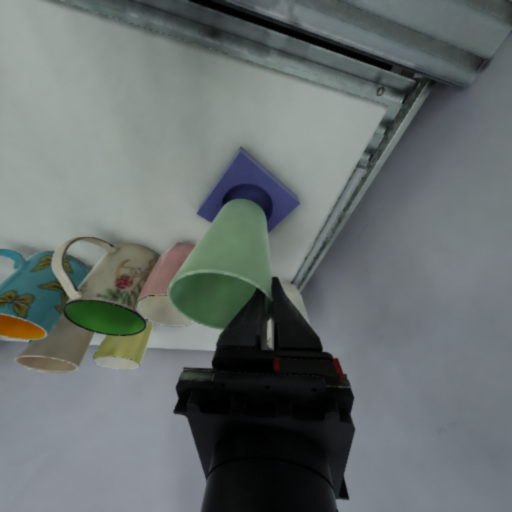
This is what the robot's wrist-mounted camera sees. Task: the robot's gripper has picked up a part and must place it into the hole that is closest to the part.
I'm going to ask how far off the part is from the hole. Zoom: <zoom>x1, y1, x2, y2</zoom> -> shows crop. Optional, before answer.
<zoom>130, 150, 320, 340</zoom>
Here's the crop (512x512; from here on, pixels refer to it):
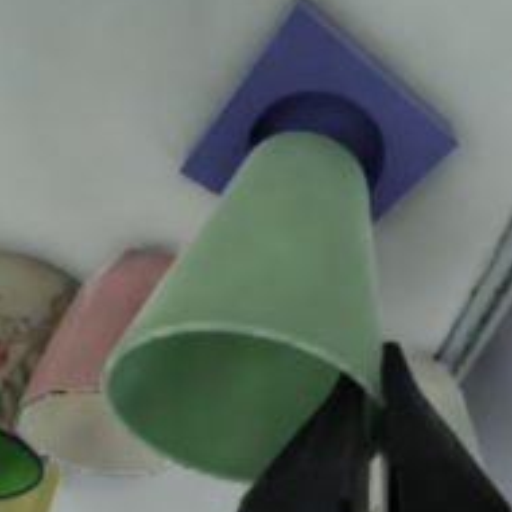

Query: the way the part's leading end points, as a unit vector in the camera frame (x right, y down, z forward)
[0.10, -0.69, 0.72]

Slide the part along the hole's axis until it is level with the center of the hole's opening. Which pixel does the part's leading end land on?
(305, 173)

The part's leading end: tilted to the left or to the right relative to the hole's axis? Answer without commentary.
Right

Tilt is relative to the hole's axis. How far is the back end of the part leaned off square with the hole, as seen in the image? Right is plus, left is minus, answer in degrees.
-7°

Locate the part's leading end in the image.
(305, 187)

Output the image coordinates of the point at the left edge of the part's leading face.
(243, 181)

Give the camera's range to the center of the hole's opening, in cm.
26.0 cm

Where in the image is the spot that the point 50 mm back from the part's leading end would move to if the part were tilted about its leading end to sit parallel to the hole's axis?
(302, 254)

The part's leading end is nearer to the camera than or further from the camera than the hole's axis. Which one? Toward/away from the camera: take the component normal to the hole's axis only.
Further

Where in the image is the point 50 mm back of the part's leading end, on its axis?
(287, 254)

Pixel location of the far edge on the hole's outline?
(314, 215)

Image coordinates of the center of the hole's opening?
(315, 159)

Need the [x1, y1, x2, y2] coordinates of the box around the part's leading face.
[243, 129, 367, 236]

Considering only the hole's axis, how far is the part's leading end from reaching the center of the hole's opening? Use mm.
Hard to tell from this far: roughly 0 to 23 mm. A closer look would help.
